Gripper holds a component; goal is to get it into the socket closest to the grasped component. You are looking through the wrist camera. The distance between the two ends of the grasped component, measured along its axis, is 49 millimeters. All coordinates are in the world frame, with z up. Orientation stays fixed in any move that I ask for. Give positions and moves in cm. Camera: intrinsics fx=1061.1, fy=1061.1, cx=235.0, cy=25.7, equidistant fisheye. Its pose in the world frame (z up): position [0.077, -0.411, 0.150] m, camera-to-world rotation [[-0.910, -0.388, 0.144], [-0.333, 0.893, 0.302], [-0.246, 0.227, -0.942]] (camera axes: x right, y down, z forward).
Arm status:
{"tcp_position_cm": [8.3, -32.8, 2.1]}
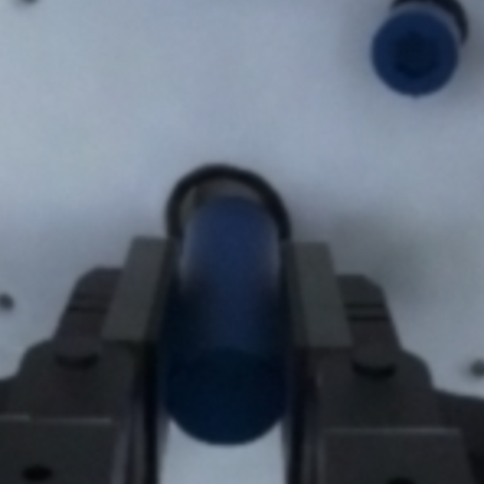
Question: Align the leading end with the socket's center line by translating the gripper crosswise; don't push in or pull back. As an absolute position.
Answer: [8.5, -32.7, 2.1]
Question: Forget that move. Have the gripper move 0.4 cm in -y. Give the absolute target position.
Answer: [8.3, -33.2, 2.1]
